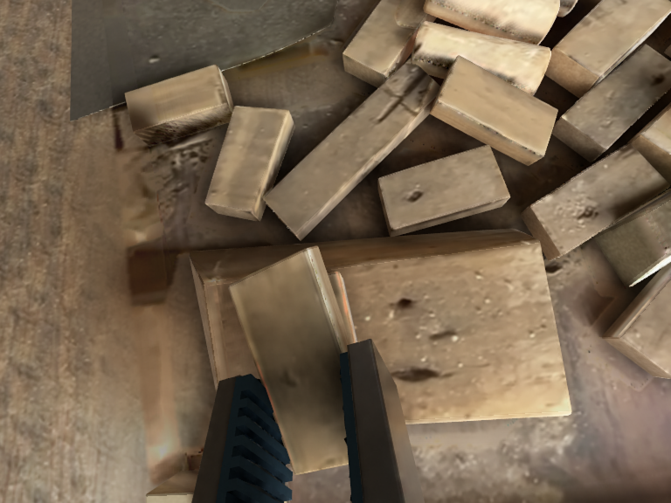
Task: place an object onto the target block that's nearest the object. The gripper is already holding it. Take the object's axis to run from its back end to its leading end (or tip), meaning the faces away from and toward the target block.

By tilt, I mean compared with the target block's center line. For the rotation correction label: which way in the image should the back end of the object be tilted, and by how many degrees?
Right, 4°
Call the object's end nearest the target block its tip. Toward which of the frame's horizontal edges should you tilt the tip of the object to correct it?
Toward the bottom edge
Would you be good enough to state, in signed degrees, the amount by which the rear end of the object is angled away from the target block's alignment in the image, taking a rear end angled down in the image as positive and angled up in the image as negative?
+18°
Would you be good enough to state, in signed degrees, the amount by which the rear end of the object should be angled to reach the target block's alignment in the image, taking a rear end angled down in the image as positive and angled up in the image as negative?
-18°
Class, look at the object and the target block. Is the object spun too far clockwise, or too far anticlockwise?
anticlockwise
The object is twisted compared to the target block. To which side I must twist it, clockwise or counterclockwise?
Clockwise
